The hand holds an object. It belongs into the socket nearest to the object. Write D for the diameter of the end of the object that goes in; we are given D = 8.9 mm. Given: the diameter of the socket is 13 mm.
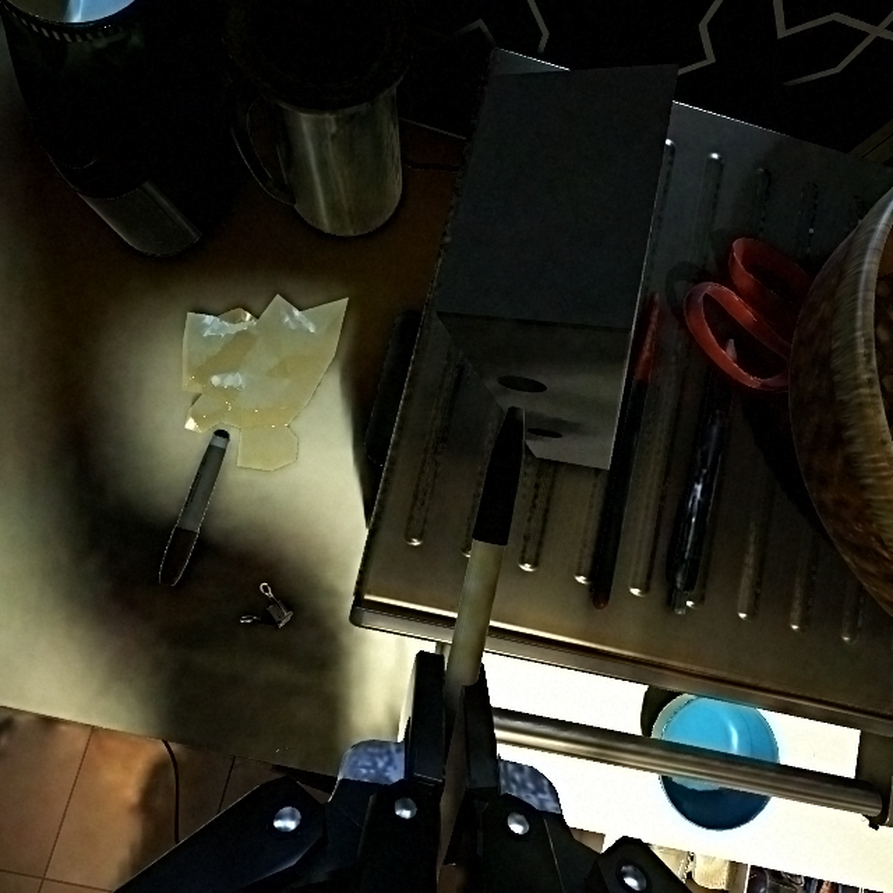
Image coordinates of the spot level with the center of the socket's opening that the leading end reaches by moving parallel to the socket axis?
[521, 382]
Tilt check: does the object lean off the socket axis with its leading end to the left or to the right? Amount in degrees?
0 degrees
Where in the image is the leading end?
[516, 408]
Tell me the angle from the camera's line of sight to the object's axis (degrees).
79
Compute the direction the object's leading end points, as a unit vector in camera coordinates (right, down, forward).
[0.21, -0.97, 0.10]
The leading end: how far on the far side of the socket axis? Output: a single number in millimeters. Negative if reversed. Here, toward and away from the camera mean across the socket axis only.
-1.7
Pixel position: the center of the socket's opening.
[521, 384]
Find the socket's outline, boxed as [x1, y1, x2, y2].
[496, 375, 546, 392]
